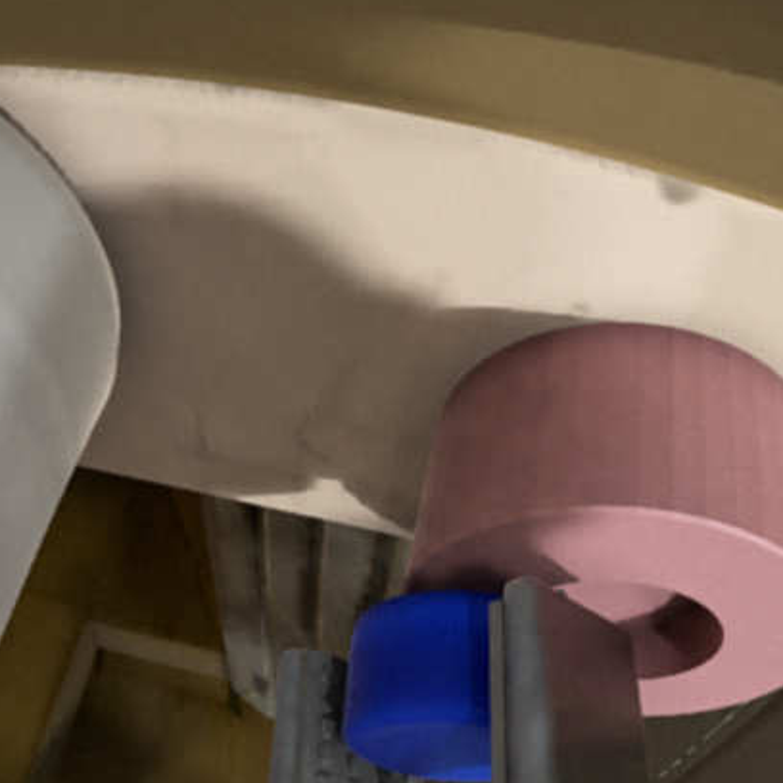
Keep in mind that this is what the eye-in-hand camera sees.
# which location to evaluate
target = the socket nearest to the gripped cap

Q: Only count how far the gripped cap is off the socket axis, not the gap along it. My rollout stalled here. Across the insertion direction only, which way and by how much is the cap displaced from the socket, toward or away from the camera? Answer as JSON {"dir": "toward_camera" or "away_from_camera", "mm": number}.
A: {"dir": "toward_camera", "mm": 3.5}

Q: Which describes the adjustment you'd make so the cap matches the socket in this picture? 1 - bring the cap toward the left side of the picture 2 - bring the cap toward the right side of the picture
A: 2

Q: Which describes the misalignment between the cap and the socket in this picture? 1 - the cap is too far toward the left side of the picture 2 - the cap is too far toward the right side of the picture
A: 1

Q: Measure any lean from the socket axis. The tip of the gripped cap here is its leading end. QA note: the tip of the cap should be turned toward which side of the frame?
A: Right

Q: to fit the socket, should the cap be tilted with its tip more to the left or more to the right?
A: right
